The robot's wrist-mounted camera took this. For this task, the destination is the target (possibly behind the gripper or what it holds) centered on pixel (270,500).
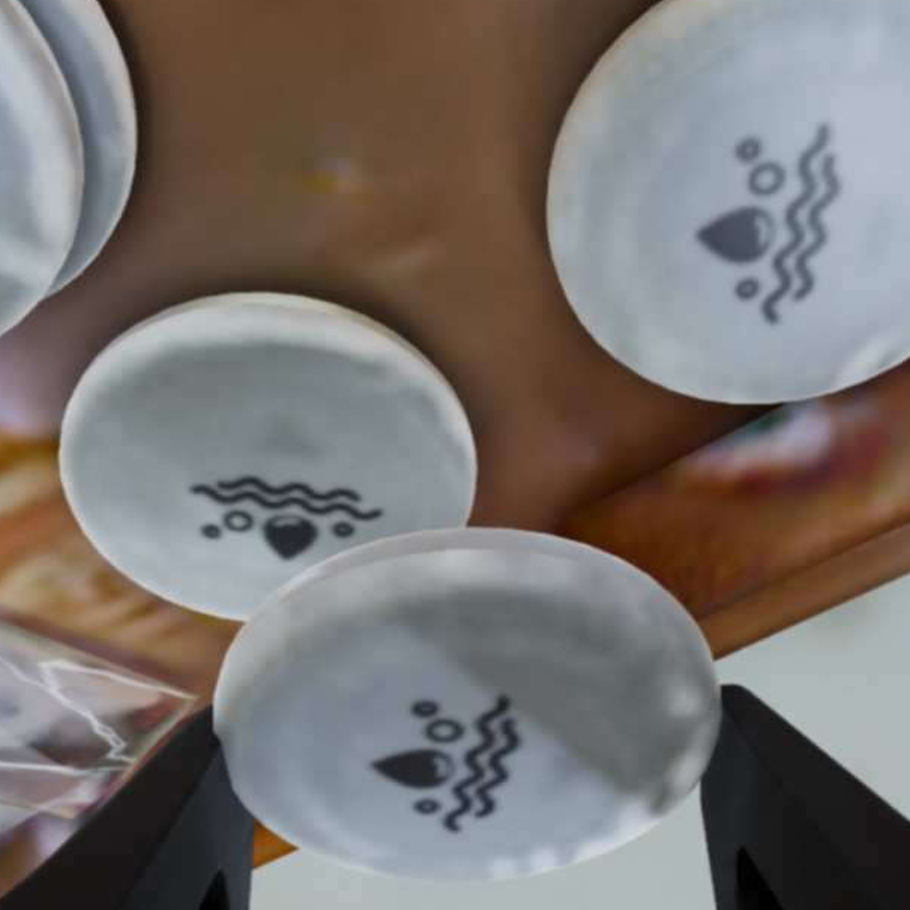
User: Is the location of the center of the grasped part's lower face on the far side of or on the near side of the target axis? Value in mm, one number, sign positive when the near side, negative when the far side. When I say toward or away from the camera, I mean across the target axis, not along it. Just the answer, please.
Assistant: 3.7
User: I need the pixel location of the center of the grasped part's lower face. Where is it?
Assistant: (468, 688)
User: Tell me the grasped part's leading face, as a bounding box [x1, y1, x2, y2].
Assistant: [227, 516, 705, 819]
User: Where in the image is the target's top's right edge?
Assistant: (472, 506)
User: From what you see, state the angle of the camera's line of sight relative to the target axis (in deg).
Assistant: 44°
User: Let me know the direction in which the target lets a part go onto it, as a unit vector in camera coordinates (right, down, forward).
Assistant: [-0.06, -0.70, 0.71]
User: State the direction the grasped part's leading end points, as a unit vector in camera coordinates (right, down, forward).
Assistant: [-0.06, -0.70, 0.71]
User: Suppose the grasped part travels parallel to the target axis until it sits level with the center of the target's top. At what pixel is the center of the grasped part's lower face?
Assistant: (459, 480)
